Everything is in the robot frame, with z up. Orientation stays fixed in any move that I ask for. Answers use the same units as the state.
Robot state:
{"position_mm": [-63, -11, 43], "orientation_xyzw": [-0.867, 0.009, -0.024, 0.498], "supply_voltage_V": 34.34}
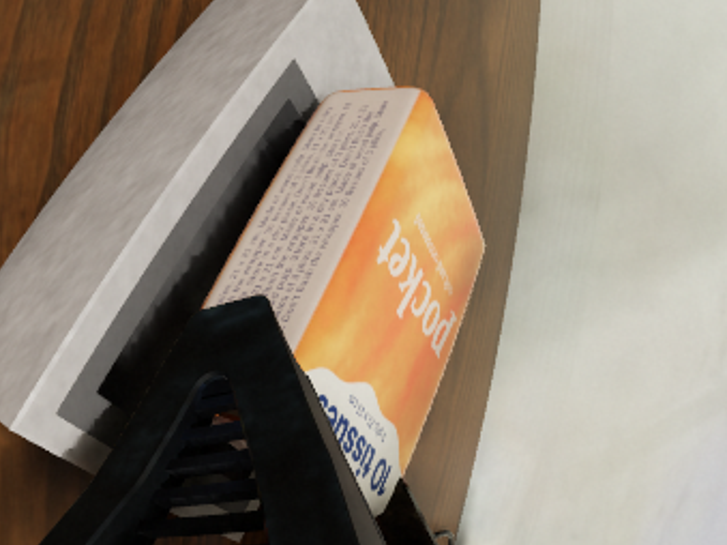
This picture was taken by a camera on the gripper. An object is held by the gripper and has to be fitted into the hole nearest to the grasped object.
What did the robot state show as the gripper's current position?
[-63, -11, 43]
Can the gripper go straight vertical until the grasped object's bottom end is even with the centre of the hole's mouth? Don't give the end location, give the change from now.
[0, 0, -10]
